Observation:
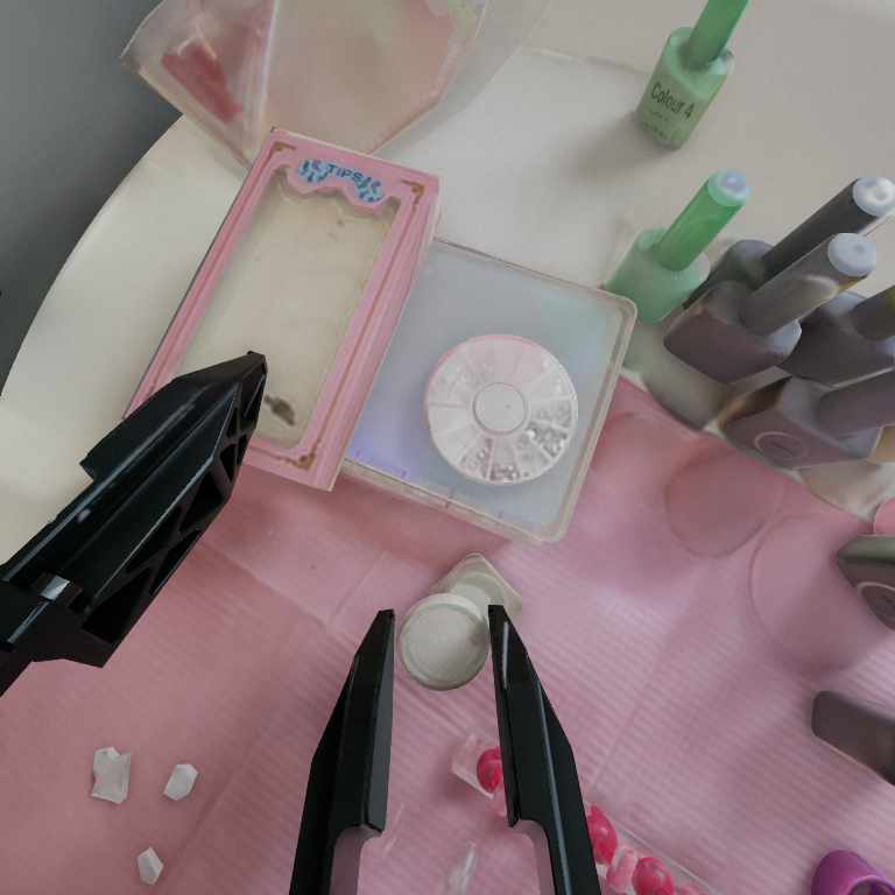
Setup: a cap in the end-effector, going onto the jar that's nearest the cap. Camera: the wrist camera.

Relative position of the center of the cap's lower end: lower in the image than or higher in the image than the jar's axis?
lower
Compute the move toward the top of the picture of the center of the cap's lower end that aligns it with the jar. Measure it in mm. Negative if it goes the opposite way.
6
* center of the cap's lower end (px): (443, 637)
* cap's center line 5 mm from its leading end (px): (443, 644)
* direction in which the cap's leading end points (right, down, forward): [0.01, -0.01, 1.00]
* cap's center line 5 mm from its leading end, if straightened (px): (443, 641)
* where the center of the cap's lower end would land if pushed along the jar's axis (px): (444, 623)
